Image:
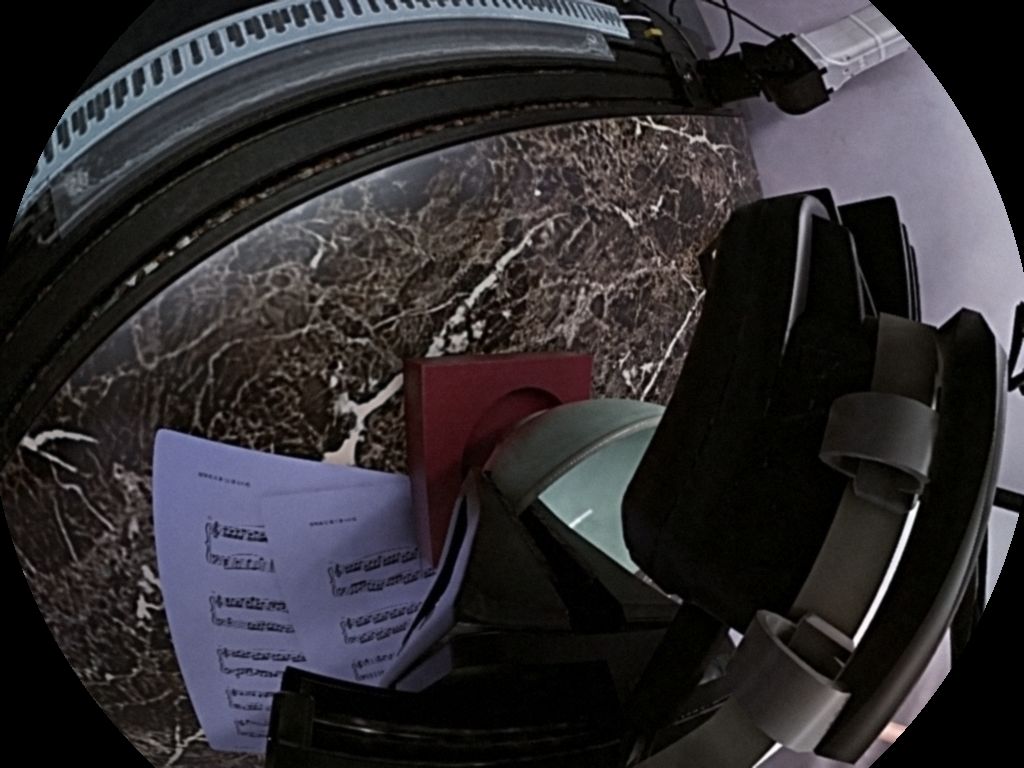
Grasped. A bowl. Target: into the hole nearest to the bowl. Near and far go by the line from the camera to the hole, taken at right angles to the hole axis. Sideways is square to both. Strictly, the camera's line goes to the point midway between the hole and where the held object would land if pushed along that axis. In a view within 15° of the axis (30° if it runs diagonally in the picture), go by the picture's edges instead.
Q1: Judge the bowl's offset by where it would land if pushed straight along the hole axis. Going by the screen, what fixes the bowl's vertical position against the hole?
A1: Bring it lower
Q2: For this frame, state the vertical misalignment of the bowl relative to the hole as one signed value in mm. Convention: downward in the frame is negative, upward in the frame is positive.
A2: +4.0 mm
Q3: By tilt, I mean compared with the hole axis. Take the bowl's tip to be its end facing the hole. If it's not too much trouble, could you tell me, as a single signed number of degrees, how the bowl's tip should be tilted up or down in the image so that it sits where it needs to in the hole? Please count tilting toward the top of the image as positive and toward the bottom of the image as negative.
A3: -18°
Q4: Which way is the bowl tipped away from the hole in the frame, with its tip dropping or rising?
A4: rising
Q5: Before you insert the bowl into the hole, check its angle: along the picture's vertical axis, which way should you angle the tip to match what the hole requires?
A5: Down
